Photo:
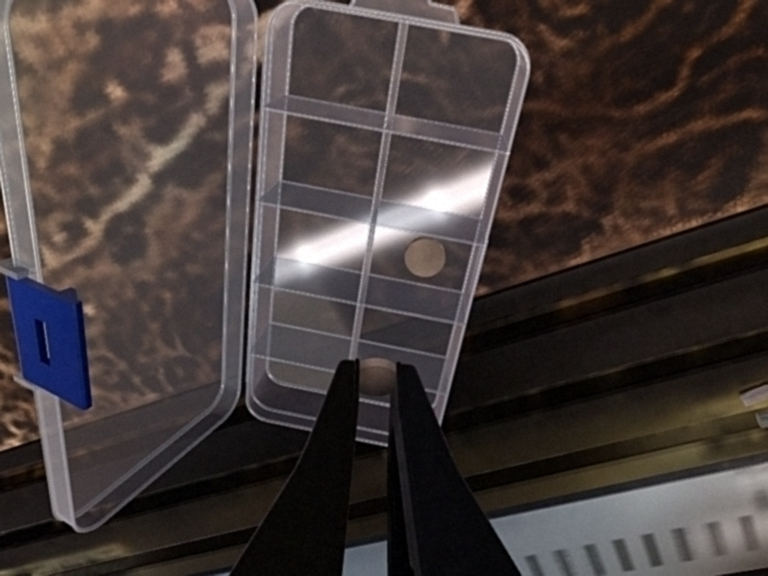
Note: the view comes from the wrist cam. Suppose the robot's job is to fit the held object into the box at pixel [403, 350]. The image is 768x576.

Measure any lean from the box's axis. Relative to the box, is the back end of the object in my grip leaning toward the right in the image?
Yes

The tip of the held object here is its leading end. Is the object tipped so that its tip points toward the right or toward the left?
Its tip points toward the left.

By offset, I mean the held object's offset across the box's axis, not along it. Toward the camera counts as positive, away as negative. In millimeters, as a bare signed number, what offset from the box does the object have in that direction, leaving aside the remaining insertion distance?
10

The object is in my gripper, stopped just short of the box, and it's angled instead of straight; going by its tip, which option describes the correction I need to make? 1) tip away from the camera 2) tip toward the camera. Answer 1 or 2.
1

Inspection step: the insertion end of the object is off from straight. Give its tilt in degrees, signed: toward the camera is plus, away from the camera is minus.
15.3°

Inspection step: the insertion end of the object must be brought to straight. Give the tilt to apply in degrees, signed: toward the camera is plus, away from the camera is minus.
-15.3°

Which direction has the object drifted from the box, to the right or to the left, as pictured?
It has drifted to the left.
